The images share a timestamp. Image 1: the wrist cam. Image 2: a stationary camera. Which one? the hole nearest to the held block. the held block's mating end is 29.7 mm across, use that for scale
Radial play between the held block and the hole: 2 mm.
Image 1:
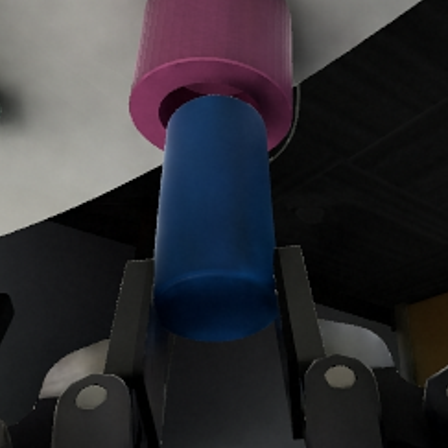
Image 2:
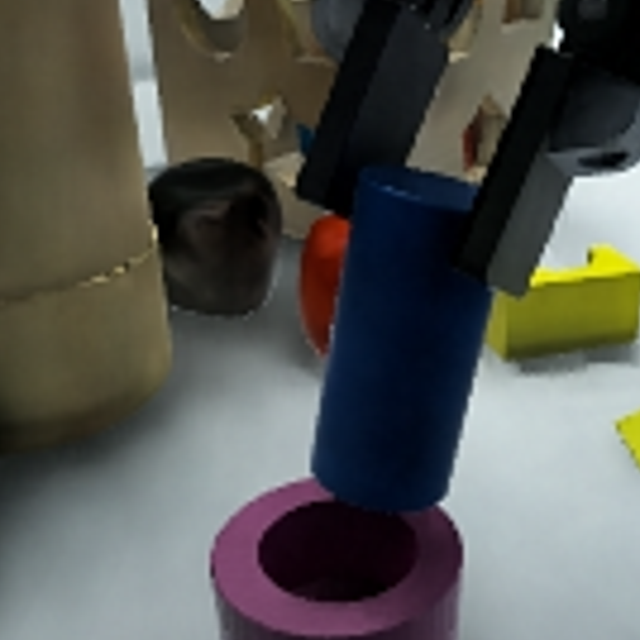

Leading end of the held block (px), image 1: [216, 133]
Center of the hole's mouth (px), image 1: [210, 118]
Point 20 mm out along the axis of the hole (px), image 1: [207, 169]
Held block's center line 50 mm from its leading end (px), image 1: [217, 271]
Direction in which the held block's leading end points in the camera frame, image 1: [-0.04, -0.75, 0.66]
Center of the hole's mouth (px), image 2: [339, 547]
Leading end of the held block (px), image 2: [379, 478]
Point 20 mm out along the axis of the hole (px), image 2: [336, 470]
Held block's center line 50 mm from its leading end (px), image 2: [428, 246]
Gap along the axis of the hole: 13.7 mm
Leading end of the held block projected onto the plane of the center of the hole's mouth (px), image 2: [379, 528]
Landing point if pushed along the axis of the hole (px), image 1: [219, 98]
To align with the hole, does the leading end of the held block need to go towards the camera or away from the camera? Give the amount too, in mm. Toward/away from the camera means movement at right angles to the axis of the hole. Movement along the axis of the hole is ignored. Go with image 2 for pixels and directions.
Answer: Towards, 5.7 mm
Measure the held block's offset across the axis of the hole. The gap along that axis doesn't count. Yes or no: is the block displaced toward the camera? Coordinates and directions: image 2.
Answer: No
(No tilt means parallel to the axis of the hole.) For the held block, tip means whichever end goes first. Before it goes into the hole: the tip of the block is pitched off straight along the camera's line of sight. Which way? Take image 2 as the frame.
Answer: Toward the lens
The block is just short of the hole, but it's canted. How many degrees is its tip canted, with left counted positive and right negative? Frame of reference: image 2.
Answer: +10.9°
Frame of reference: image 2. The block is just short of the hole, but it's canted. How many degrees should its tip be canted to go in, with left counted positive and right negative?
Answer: -10.9°
